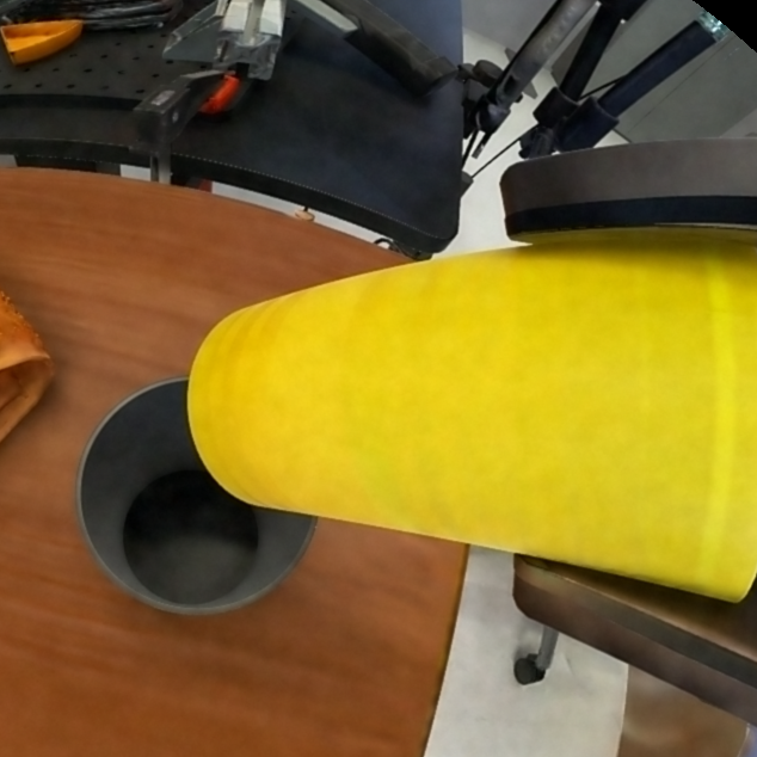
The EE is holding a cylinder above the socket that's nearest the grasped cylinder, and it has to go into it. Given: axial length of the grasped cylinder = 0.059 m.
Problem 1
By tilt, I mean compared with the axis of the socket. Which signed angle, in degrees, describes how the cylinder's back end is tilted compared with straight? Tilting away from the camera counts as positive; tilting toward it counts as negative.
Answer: -6.1°

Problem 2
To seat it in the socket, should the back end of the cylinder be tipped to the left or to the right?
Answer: left

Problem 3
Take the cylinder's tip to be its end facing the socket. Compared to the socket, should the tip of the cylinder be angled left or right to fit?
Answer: Right.

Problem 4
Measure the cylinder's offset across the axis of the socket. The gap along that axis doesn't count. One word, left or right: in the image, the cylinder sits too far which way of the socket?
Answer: right

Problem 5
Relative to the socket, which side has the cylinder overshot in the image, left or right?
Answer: Right

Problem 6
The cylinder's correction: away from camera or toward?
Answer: Toward the camera.
